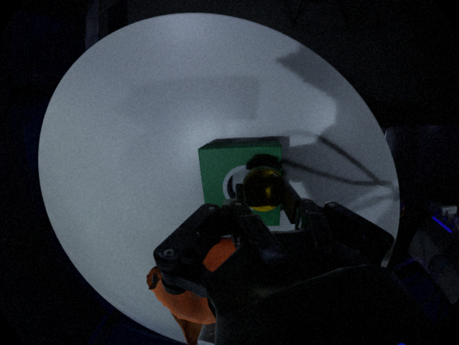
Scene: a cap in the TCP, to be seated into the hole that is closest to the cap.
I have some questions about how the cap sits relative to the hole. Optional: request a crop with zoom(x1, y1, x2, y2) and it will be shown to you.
zoom(190, 130, 320, 260)
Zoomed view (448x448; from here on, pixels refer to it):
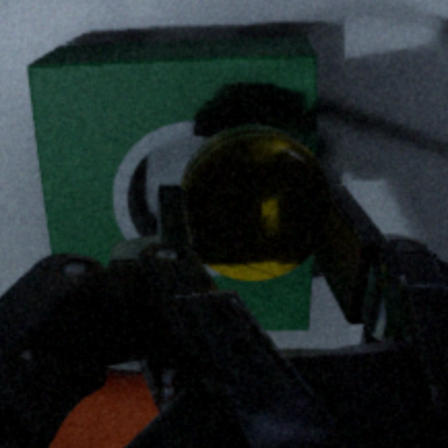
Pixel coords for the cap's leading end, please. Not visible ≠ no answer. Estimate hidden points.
[250, 194]
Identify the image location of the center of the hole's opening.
[196, 203]
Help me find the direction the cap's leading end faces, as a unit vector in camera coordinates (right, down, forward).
[0.03, -0.23, 0.97]
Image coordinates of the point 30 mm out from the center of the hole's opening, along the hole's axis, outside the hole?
[186, 250]
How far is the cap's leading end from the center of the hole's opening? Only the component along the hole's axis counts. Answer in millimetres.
7.7 mm
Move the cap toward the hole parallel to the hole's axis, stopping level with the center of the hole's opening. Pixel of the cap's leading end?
[250, 184]
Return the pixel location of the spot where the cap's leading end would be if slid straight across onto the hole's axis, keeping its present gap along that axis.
[194, 214]
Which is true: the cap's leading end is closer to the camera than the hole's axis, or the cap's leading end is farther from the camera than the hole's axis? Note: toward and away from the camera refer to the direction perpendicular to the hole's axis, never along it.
Closer
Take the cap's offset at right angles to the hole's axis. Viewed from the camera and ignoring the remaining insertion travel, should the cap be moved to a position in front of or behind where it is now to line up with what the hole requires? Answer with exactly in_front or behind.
behind
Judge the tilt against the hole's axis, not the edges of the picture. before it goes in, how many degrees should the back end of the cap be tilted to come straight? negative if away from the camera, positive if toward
-5.9°
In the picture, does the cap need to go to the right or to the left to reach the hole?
It needs to go to the left.
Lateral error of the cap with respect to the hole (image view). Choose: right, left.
Right
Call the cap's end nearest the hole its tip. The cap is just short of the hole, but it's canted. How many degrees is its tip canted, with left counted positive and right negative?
+7.5°
